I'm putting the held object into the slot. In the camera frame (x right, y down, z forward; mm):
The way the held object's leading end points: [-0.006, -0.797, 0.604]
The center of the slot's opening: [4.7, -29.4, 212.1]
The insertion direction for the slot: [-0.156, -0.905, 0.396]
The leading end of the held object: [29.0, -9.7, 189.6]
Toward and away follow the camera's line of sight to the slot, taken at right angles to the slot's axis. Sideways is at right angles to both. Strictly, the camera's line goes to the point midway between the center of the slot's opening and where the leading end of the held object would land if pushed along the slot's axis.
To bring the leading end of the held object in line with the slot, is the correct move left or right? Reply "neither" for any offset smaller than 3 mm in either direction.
left

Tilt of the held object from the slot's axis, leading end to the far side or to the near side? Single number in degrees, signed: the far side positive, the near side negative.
15

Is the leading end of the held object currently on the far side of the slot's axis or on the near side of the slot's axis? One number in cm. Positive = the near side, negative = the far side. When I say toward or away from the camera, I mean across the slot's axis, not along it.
0.90

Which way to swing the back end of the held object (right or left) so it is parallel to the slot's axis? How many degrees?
6° right
